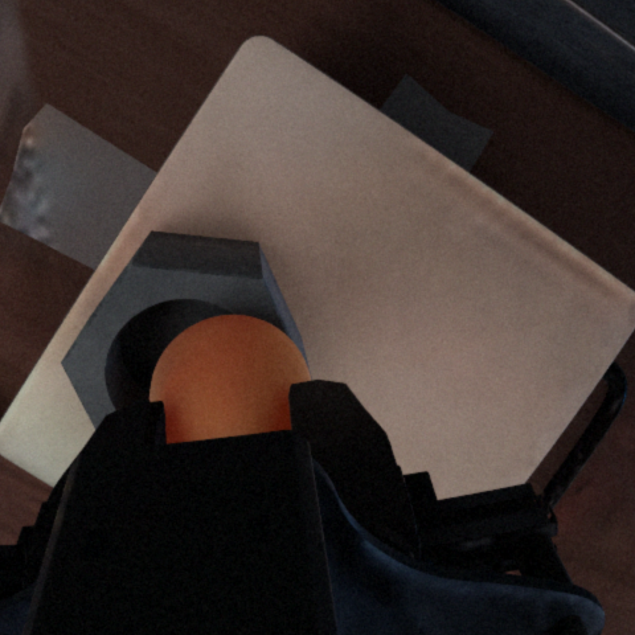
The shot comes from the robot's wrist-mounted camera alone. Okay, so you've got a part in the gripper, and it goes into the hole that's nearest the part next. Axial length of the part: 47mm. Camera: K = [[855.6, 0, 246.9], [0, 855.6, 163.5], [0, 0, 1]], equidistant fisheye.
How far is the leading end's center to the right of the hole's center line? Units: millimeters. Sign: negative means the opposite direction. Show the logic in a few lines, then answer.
Leading end at x=233, y=390, hole at x=186, y=378
Gap along the axis ≈ 1.5 mm
Pushed straight in, it lands at x=233, y=388
Its miss has a component of 47.1 px to the right
Scale that way ≈ 4.39 px/mm
Offset = 47.1 / 4.39 = 10.7 mm
=> 10.7
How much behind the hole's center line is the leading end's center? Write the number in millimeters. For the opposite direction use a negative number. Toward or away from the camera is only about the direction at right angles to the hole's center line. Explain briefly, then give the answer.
Leading end at x=233, y=390, hole at x=186, y=378
Gap along the axis ≈ 1.5 mm
Pushed straight in, it lands at x=233, y=388
Its miss has a component of 5.4 px away from the viewer
Scale that way ≈ 4.08 px/mm
Offset = 5.4 / 4.08 = 1.3 mm
=> 1.3
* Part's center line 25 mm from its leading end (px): x=232, y=433
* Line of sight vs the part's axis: 20°
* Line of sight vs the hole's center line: 20°
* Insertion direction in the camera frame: [-0.01, -0.09, 1.00]
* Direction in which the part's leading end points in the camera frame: [-0.01, -0.09, 1.00]
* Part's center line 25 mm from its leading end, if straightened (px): x=232, y=433
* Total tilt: 0°
